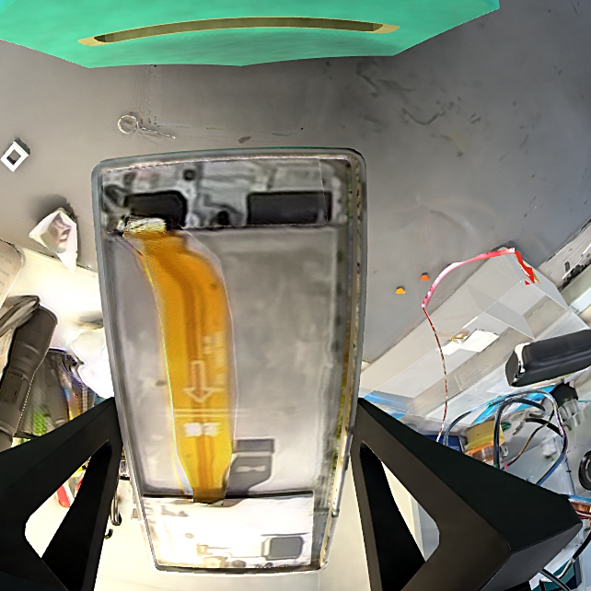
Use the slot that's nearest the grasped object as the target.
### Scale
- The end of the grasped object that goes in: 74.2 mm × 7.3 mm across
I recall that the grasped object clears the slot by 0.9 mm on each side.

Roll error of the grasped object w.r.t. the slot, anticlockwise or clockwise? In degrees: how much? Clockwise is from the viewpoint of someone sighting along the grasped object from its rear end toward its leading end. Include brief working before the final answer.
Across its leading end, its midline runs from (98, 159) to (357, 147)
Matched to the slot, that would run from (99, 159) to (357, 147)
So it's rolled about 1° clockwise
Final answer: clockwise, 1 degree

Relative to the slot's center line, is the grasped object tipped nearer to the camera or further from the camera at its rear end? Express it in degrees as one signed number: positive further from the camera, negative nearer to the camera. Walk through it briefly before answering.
Leading end at (226, 147)
50 mm back along its center line: (233, 331)
If it were straight, that would be at (234, 318)
The difference has a component of 14.7 px nearer to the camera
At about 1.64 px/mm, that's 14.7 / 1.64 = 9.0 mm
Its rear end leans asin(9.0 / 50) = 10° that way, so its leading end points further from the camera
Final answer: -10

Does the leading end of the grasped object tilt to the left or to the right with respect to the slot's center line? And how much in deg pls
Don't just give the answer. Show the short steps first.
Leading end at (226, 147)
50 mm back along its center line: (233, 331)
If it were straight, that would be at (234, 318)
The difference has a component of 0.5 px to the left
At about 3.43 px/mm, that's 0.5 / 3.43 = 0.1 mm
Its rear end leans asin(0.1 / 50) = 0° that way
Final answer: 0 degrees
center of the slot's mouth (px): (237, 23)
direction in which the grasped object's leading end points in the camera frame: [-0.04, -0.97, -0.23]
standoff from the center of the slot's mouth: 34.3 mm
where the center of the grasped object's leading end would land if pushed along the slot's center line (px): (219, 23)
